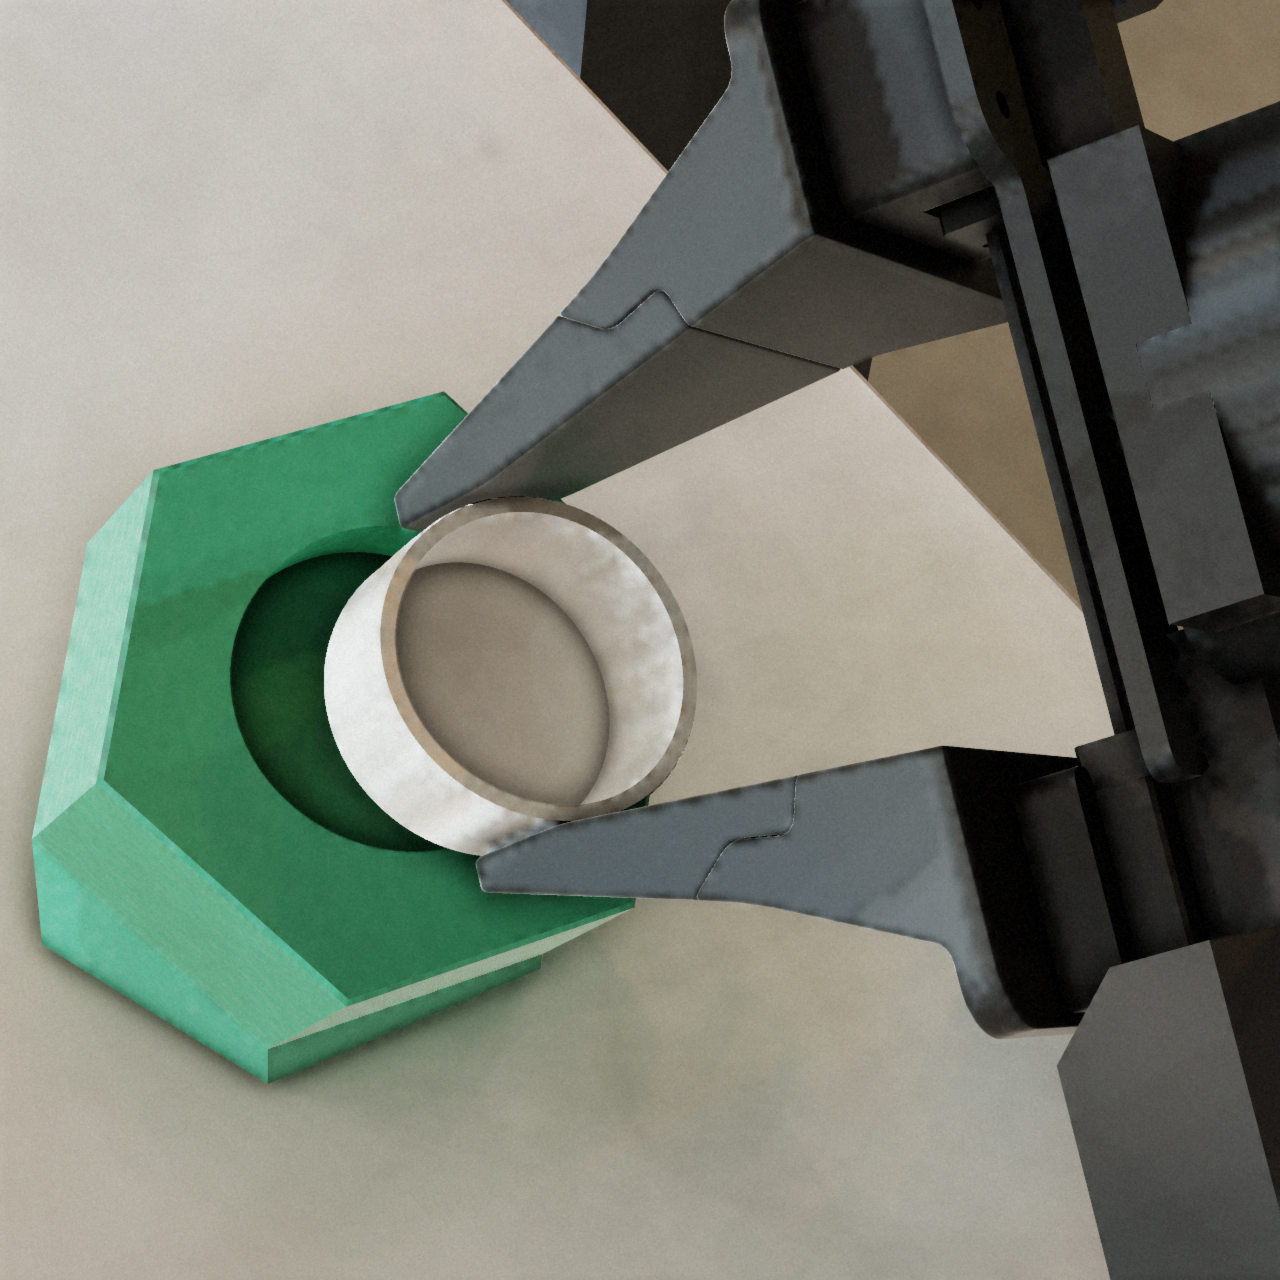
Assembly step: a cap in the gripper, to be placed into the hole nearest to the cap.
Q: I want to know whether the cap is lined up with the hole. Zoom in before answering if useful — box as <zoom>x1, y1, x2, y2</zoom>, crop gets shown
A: <zoom>60, 250, 810, 1000</zoom>
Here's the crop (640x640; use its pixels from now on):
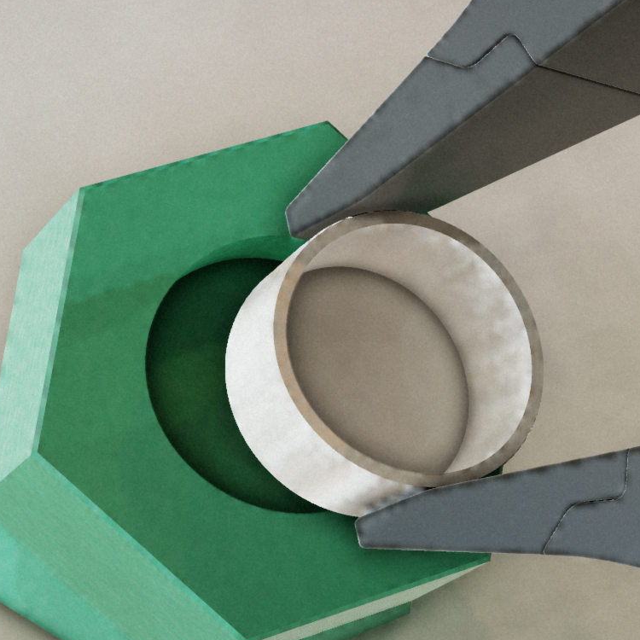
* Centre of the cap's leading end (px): [349, 389]
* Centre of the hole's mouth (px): [288, 375]
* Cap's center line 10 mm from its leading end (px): [381, 368]
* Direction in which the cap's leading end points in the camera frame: [-0.46, 0.29, 0.84]
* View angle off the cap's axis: 30°
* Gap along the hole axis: 9.4 mm
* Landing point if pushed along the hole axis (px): [326, 405]
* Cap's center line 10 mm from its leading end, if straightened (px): [374, 372]
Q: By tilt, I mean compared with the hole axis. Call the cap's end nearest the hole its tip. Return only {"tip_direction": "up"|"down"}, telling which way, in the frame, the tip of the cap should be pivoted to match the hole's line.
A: {"tip_direction": "up"}
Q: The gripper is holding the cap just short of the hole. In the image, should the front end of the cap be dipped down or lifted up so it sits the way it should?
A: up
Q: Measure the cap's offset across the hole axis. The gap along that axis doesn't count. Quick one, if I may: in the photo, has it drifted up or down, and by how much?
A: Down, 3.8 mm
